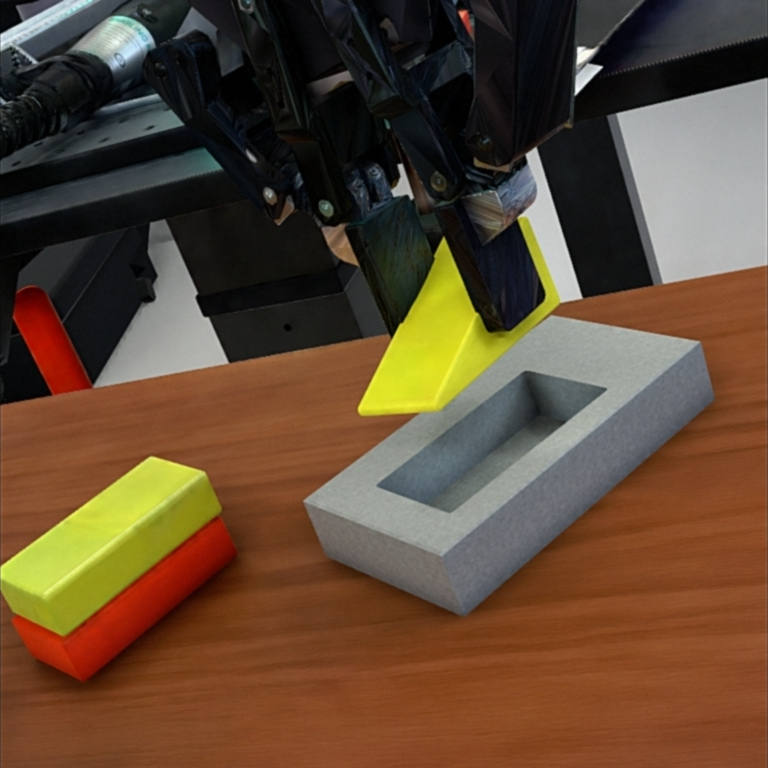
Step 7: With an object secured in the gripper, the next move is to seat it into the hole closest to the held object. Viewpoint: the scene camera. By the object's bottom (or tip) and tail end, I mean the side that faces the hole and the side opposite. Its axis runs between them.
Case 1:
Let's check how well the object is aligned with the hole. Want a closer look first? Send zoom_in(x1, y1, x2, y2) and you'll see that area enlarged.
zoom_in(340, 190, 740, 590)
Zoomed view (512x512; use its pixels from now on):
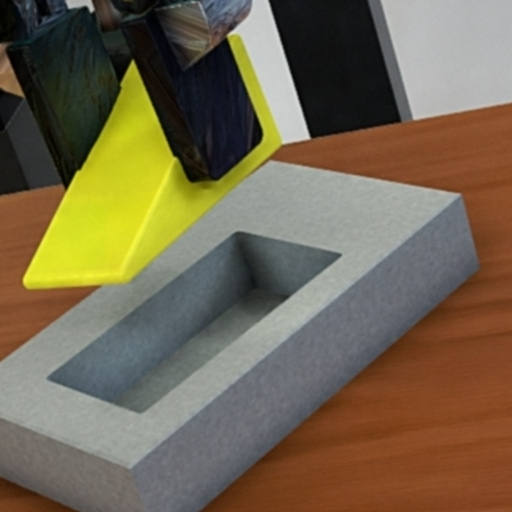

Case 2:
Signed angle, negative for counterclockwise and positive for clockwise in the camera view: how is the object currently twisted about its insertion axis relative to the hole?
-11°

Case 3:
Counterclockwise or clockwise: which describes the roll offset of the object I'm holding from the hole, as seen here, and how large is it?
Counterclockwise, 11°.

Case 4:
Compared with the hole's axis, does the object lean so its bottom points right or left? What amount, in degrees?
right, 4 degrees

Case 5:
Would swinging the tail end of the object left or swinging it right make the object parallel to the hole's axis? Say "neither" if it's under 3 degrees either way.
right

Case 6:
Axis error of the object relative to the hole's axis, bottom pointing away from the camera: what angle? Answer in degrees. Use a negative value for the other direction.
-7
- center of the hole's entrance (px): x=194, y=316
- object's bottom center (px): x=158, y=216
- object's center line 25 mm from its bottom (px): x=112, y=111
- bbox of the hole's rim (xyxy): [43, 230, 343, 415]
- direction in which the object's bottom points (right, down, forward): [0.39, 0.86, 0.32]
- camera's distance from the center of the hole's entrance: 38.3 cm
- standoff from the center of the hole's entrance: 26 mm
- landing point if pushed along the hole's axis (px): x=192, y=317
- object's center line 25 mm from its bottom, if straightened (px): x=122, y=113
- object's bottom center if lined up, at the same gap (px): x=160, y=216
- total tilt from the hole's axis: 9 degrees
